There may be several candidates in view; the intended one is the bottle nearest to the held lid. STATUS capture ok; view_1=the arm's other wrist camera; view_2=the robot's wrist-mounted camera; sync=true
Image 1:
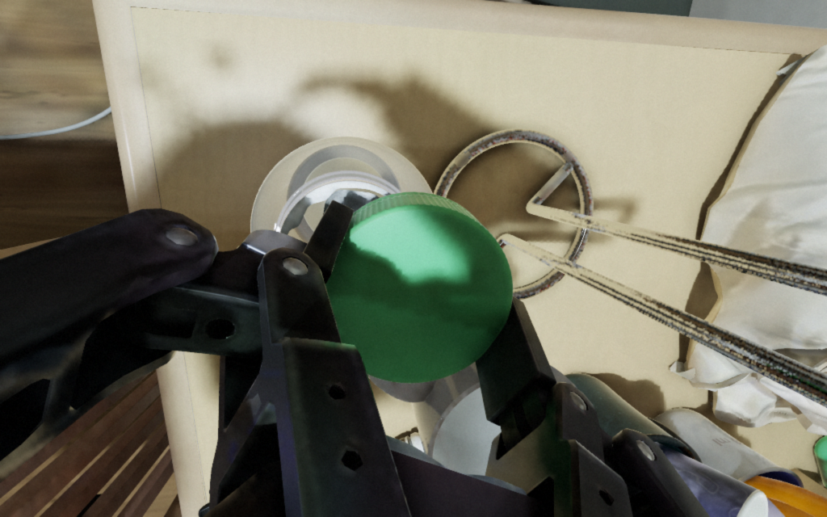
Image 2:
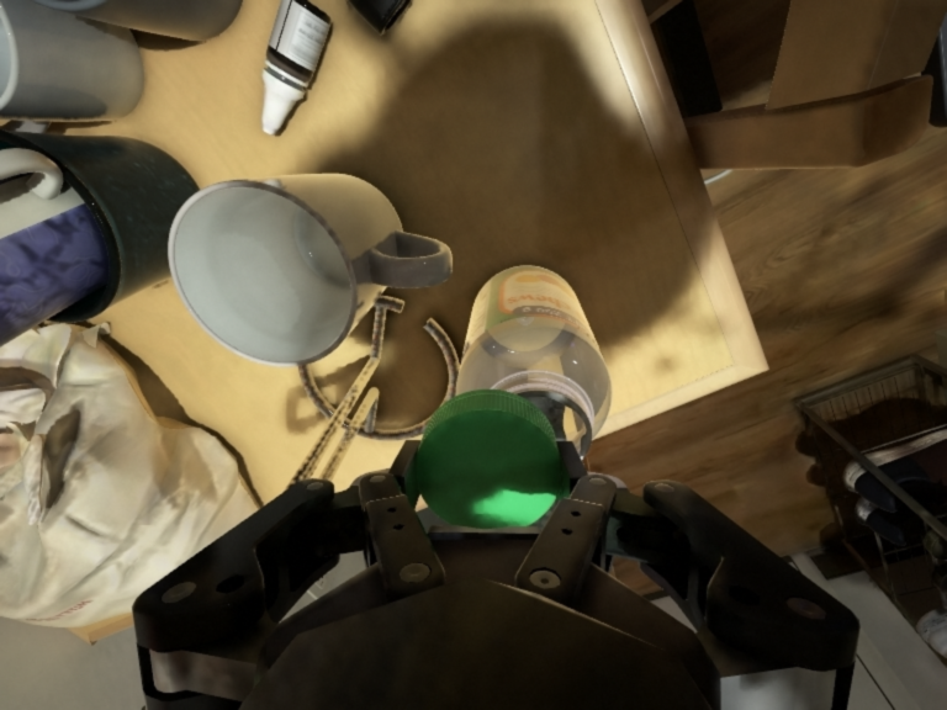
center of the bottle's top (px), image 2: (536, 437)
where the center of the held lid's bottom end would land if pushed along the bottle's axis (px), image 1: (408, 272)
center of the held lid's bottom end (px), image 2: (488, 450)

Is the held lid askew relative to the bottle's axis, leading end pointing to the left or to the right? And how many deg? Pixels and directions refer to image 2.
1° left
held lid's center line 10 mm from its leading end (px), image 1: (414, 290)
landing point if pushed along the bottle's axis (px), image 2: (489, 441)
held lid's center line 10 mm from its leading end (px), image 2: (488, 463)
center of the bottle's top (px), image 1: (351, 252)
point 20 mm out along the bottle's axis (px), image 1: (353, 269)
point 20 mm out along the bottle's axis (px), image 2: (539, 467)

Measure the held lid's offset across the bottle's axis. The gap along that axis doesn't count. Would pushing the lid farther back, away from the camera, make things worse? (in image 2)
Yes
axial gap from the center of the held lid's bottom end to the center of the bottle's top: 6.4 mm
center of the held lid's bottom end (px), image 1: (411, 277)

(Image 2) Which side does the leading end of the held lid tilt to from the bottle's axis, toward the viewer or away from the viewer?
away

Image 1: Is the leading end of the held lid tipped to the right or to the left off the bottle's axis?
right

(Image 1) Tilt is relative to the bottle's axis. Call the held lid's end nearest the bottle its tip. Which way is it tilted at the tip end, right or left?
right
